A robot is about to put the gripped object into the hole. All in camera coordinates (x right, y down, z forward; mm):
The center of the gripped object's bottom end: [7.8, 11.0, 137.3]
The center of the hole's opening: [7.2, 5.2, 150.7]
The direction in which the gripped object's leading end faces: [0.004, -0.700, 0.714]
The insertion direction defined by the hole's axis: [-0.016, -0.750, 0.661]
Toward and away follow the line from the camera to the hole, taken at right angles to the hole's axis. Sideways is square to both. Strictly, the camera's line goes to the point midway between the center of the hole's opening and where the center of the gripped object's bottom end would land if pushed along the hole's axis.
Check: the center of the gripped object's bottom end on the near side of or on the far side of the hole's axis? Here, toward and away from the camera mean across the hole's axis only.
near side

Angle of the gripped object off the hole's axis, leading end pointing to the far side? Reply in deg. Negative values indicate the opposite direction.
4

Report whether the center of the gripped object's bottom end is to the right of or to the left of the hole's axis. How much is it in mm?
0.9 mm right

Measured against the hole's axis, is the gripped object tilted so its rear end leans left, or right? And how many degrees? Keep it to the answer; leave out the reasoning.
1° left
